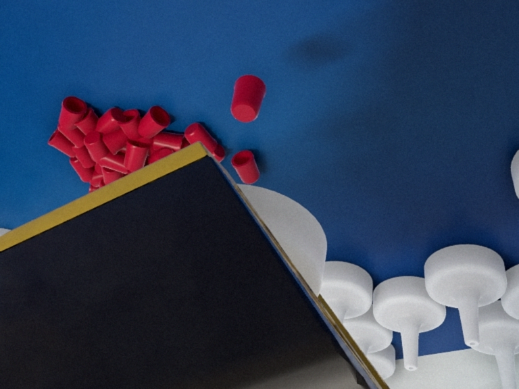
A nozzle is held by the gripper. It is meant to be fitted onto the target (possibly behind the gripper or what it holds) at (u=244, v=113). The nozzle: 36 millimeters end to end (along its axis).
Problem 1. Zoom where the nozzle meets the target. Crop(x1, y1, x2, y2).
crop(90, 0, 410, 320)
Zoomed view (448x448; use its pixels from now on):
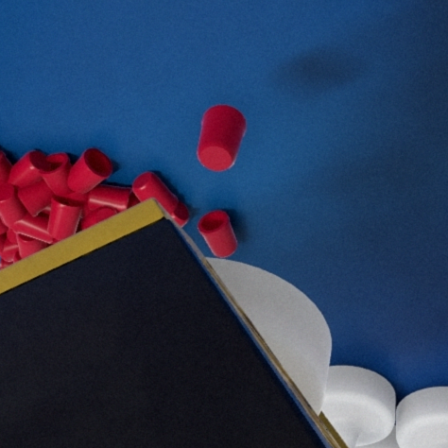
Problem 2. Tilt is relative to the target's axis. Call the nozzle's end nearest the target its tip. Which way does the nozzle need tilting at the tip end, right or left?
Left
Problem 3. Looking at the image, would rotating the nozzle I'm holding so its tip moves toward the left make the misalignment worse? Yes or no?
No
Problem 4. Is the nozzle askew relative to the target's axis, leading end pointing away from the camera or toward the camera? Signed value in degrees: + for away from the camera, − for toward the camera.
-1
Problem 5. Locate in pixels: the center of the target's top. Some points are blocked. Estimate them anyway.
(215, 158)
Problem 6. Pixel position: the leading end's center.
(223, 331)
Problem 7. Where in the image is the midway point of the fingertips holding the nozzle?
(213, 338)
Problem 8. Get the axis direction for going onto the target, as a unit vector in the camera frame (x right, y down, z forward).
[0.14, -0.74, 0.66]
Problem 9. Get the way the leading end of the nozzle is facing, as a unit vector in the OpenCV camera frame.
[0.19, -0.74, 0.65]
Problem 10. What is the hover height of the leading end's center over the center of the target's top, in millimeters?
38 mm
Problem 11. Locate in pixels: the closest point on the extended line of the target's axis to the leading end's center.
(175, 323)
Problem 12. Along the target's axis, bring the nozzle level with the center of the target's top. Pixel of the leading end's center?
(255, 164)
